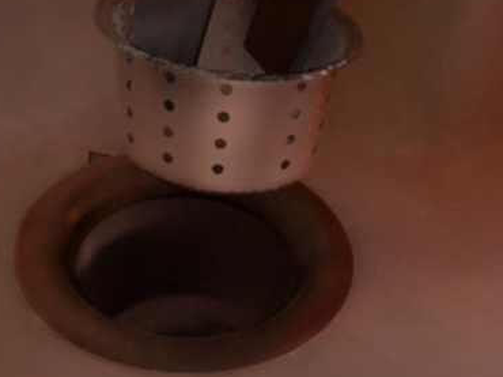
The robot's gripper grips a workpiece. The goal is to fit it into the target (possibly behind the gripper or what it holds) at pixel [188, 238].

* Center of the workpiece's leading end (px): (217, 145)
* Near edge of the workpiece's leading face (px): (215, 198)
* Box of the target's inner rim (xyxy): [50, 161, 319, 337]
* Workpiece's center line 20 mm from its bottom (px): (223, 88)
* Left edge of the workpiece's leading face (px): (119, 136)
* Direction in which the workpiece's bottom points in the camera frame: [-0.12, 0.79, 0.60]
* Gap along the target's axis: 31 mm
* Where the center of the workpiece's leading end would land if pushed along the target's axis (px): (211, 220)
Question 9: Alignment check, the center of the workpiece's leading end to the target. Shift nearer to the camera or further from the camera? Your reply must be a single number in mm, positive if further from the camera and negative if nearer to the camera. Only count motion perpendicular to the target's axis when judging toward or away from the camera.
-11
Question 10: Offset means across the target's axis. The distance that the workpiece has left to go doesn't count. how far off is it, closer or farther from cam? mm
farther, 11 mm
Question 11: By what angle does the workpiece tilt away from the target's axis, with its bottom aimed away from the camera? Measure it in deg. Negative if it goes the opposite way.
-5
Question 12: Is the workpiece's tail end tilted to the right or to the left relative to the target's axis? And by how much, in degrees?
1 degree right
